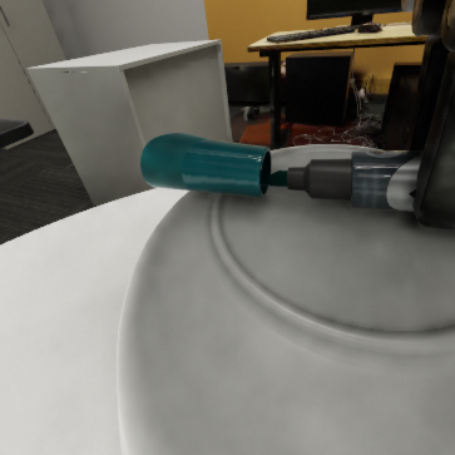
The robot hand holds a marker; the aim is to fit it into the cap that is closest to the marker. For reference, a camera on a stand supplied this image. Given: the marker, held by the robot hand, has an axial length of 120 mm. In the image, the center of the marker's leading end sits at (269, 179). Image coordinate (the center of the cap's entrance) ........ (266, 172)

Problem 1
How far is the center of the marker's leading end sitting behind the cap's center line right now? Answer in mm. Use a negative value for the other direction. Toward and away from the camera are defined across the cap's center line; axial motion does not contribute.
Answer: 3
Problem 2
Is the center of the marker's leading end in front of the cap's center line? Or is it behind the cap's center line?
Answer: behind
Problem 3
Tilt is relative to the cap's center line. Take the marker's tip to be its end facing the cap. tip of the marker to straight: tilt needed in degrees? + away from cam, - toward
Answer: -5°
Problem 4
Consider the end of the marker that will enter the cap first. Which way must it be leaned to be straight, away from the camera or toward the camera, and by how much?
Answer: Toward the camera, 5°
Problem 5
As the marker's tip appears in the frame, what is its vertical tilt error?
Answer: Tip tilted down
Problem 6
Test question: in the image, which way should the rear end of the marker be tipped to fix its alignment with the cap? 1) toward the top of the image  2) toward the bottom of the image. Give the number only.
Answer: 2
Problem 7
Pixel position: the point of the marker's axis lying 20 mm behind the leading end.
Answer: (335, 180)
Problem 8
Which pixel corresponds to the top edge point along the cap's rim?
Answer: (268, 151)
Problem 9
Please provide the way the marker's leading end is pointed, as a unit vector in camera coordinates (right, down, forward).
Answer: [-0.92, -0.01, 0.39]
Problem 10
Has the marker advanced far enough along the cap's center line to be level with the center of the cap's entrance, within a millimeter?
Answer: yes
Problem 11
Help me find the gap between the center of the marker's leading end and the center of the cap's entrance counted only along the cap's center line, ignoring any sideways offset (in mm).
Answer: 1 mm
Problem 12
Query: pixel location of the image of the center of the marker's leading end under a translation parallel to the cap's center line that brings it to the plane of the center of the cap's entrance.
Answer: (267, 178)
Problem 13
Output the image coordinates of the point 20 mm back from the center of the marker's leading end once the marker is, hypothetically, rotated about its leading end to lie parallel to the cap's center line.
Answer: (335, 187)
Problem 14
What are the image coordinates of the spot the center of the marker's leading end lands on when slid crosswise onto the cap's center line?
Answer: (268, 173)
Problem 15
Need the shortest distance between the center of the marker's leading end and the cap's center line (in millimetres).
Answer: 4 mm
